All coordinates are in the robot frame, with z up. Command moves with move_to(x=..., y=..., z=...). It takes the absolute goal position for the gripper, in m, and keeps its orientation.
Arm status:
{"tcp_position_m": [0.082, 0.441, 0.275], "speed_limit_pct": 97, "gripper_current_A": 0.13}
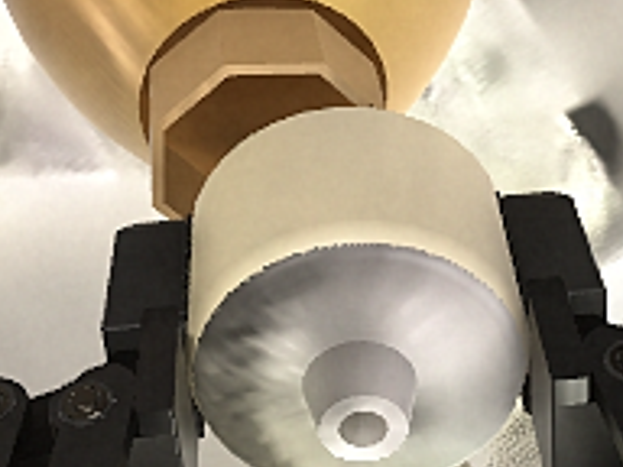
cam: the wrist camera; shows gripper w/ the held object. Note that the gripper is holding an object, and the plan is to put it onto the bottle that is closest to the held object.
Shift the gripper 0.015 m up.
move_to(x=0.082, y=0.441, z=0.290)

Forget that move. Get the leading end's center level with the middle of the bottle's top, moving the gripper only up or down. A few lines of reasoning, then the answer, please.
Now at [0.082, 0.441, 0.275]
Move by [0.000, 0.000, -0.011]
x: 0.082 + 0.000 = 0.082
y: 0.441 + 0.000 = 0.441
z: 0.275 - 0.011 = 0.264
Answer: move_to(x=0.082, y=0.441, z=0.264)
